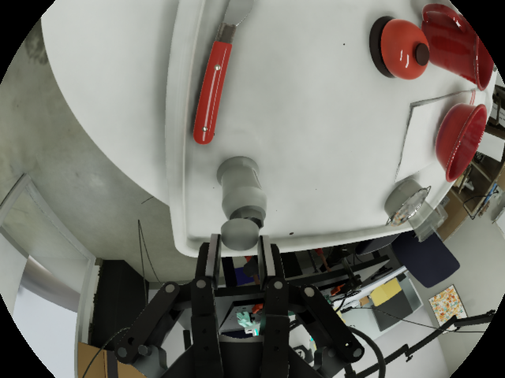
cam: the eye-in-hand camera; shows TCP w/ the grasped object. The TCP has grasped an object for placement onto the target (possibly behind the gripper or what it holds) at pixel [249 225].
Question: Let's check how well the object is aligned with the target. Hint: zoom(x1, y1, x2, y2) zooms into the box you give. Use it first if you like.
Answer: zoom(190, 180, 290, 280)
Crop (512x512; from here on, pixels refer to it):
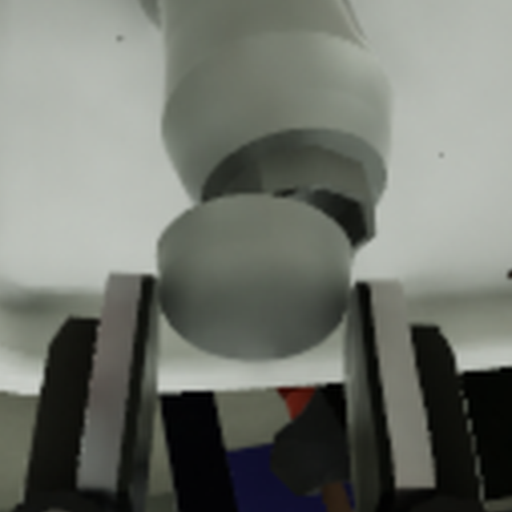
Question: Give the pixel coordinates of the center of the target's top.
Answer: (304, 233)
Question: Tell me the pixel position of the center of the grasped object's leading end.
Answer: (254, 262)
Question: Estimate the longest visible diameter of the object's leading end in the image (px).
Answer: 197 px
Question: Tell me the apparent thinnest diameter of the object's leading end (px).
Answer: 127 px
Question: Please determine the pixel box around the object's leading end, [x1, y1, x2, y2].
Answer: [155, 194, 352, 321]
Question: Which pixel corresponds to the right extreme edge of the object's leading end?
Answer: (353, 253)
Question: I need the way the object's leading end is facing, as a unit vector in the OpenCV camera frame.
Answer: [-0.04, -0.60, 0.80]
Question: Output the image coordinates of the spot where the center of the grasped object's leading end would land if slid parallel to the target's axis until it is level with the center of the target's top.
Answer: (251, 246)
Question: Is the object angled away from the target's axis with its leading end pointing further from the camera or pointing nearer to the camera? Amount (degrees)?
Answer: further, 6 deg
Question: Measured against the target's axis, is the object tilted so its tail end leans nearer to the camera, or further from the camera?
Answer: nearer
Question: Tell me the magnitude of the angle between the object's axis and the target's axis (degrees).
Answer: 10 deg
